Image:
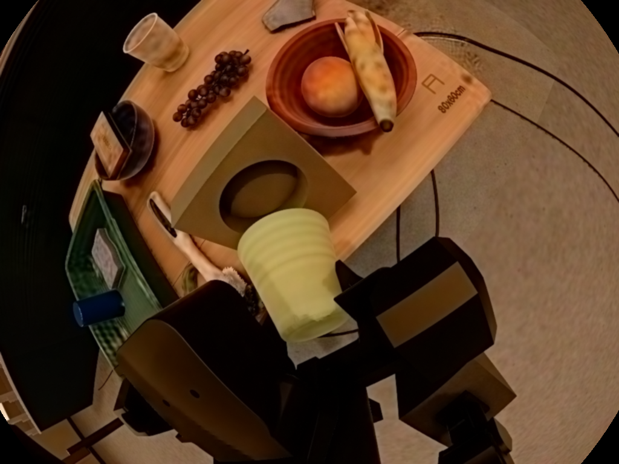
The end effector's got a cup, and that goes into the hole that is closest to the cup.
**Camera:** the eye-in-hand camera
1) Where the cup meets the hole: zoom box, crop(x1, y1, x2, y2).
crop(130, 150, 420, 440)
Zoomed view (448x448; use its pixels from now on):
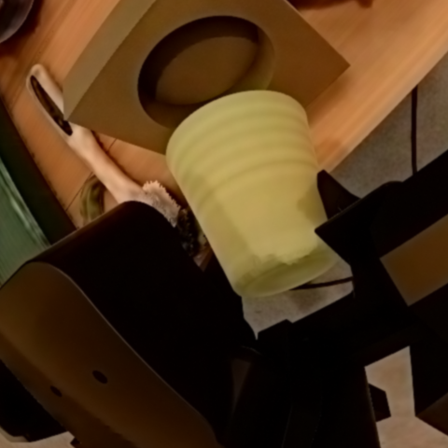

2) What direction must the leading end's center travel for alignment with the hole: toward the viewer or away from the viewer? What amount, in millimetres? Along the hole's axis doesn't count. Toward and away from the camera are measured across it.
20.6 mm toward

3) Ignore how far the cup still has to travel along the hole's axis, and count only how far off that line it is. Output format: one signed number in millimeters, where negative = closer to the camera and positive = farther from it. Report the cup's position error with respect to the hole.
20.6

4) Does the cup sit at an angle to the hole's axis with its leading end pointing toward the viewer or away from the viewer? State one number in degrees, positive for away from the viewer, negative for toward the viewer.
-1

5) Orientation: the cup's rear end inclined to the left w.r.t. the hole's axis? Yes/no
Yes

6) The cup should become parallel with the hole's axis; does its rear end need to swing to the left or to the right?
Right
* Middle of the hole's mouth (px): (209,79)
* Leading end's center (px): (238,144)
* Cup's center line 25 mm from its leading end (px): (253,181)
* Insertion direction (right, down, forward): [-0.42, -0.69, 0.59]
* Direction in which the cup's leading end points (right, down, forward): [-0.35, -0.73, 0.58]
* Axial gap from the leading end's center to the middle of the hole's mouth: 33.8 mm
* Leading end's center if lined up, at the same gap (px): (229,120)
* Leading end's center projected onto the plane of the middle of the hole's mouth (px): (218,103)
